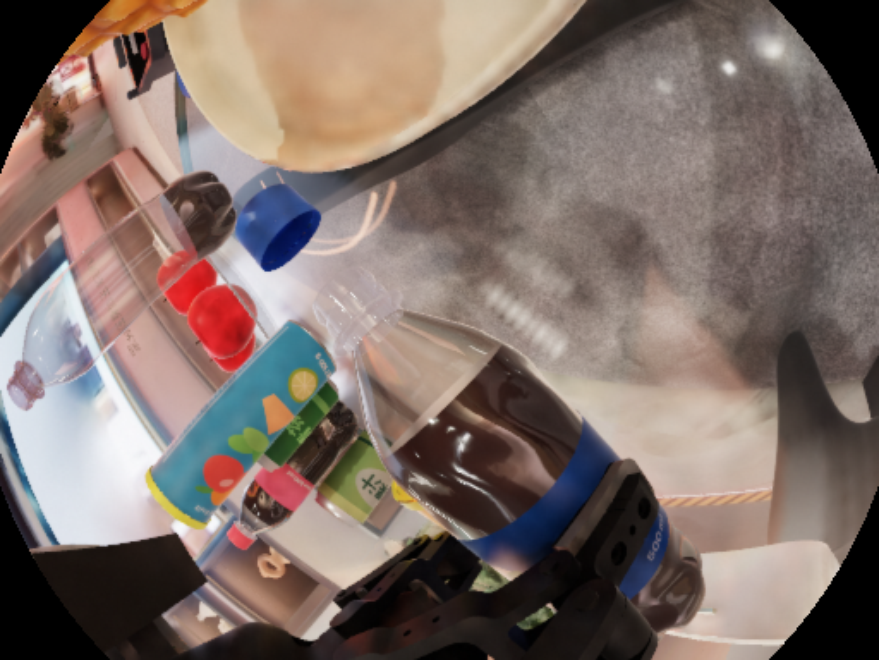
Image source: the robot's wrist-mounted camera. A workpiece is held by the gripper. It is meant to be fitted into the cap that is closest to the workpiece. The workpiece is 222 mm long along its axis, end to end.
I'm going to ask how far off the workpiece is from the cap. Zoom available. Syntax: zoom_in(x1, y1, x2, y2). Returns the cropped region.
zoom_in(200, 130, 580, 510)
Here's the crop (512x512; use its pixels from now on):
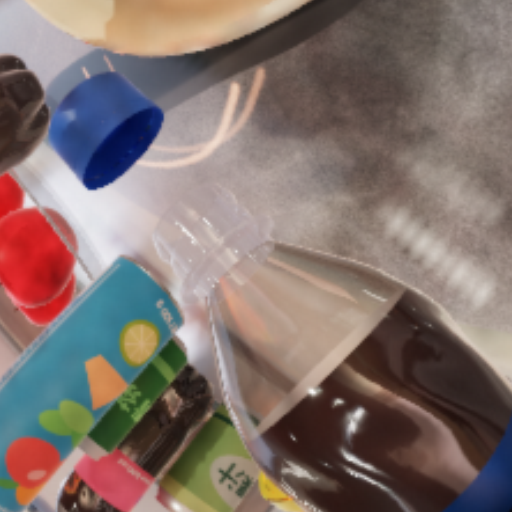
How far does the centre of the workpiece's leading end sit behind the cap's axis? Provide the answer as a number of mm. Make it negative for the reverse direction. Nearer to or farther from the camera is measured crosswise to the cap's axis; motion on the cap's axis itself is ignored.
+3
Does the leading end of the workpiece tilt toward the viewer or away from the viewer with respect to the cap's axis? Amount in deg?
Away, 14°
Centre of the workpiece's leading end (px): (187, 215)
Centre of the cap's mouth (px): (115, 140)
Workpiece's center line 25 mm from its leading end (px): (245, 279)
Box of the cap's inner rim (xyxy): [76, 100, 152, 179]
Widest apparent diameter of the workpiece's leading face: 91 px
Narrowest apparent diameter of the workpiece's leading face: 36 px
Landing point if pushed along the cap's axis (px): (116, 144)
